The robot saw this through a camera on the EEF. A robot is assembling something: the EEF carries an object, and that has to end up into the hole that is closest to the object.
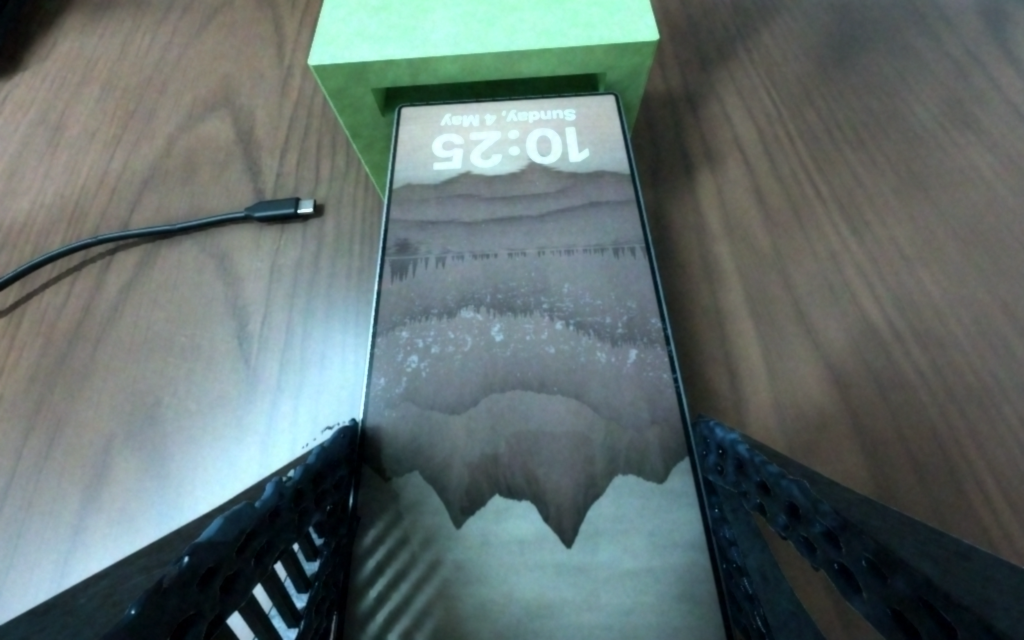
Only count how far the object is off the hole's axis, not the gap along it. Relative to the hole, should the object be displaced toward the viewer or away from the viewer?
Toward the viewer
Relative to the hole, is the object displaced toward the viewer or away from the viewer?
Away from the viewer
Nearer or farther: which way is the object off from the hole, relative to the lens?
Farther
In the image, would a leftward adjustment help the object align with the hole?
Yes
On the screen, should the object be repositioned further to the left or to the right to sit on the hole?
It should be repositioned further to the left.
